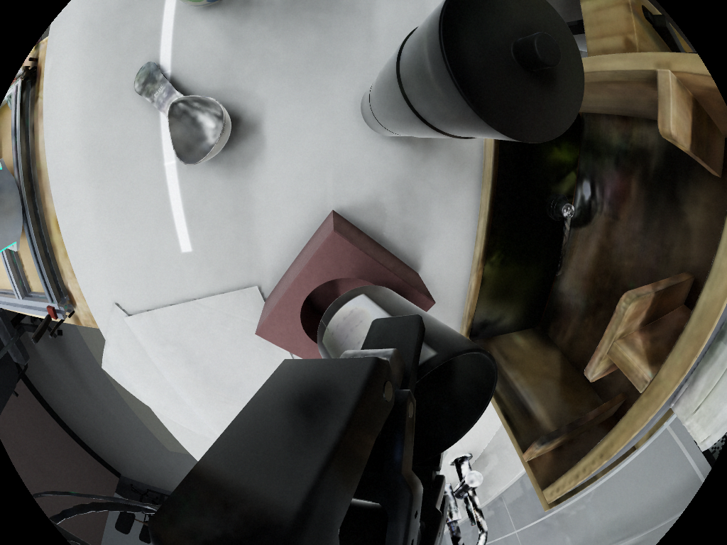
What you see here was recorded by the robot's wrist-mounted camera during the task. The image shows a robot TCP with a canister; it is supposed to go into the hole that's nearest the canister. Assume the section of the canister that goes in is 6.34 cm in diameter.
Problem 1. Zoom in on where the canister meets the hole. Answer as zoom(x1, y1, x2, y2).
zoom(180, 170, 500, 490)
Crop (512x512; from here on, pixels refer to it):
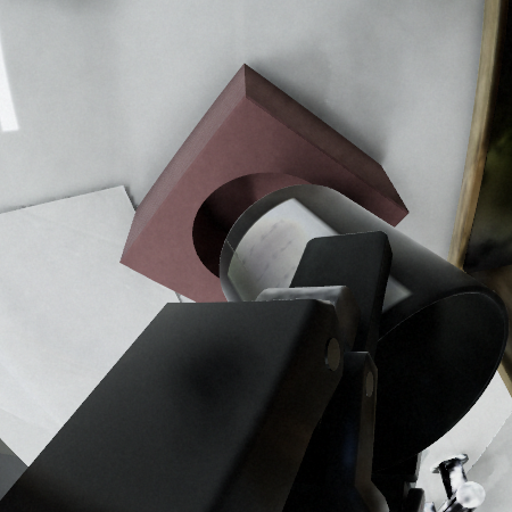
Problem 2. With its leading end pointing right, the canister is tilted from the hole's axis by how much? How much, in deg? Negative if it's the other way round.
-18
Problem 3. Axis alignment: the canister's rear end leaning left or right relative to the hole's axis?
right
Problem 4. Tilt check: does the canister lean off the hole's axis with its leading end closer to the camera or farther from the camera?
farther
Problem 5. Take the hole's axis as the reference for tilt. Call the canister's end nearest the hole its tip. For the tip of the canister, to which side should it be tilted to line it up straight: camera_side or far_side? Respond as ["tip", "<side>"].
["tip", "camera_side"]
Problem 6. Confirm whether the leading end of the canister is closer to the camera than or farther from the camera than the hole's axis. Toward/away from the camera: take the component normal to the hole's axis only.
closer
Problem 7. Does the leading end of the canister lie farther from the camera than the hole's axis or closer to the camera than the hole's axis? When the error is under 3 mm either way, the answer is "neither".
closer
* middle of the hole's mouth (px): (265, 236)
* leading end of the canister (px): (293, 256)
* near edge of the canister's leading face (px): (281, 186)
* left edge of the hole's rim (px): (193, 246)
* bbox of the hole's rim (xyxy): [192, 172, 338, 289]
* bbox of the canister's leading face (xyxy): [218, 183, 359, 321]
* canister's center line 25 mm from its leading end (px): (322, 287)
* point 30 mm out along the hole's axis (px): (270, 282)
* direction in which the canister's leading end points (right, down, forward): [-0.40, -0.27, 0.88]
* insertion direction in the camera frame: [-0.11, -0.46, 0.88]
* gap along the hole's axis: 21 mm
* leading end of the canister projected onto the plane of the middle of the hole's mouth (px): (288, 225)
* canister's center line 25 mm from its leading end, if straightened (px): (301, 301)
